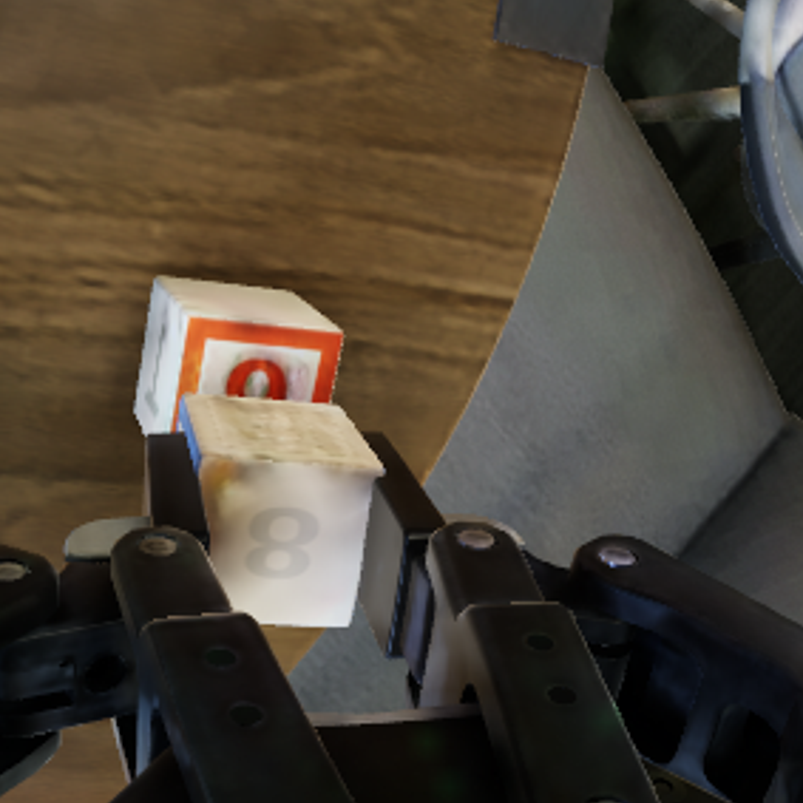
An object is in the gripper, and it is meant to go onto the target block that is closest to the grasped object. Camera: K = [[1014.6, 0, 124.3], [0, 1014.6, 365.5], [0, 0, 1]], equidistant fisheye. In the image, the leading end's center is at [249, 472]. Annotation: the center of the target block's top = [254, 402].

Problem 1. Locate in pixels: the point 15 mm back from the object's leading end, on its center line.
[263, 509]

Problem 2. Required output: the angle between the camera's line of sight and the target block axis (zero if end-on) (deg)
25

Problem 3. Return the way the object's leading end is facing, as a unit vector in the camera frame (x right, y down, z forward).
[-0.04, -0.32, 0.95]

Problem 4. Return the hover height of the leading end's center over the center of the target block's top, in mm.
3

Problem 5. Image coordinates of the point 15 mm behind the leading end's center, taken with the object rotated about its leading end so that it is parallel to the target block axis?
[273, 508]

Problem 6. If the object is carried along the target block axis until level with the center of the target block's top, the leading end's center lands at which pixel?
[245, 465]

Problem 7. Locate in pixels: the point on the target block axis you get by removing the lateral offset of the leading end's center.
[259, 409]

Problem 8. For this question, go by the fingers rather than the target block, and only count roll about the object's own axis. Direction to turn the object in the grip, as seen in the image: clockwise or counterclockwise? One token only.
counterclockwise

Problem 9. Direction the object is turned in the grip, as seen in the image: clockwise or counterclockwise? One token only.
clockwise

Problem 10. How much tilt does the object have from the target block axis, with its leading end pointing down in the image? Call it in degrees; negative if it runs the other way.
-1

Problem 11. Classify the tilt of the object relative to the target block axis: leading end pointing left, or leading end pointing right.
right

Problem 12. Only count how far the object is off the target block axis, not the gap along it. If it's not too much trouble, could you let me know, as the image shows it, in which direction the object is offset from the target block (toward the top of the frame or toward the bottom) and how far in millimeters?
Toward the bottom of the frame, 12 mm

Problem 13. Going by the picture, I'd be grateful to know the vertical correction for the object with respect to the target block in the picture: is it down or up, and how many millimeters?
Up, 12 mm

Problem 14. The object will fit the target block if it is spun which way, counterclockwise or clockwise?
clockwise

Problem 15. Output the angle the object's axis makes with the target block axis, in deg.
6

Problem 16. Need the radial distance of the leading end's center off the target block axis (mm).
12
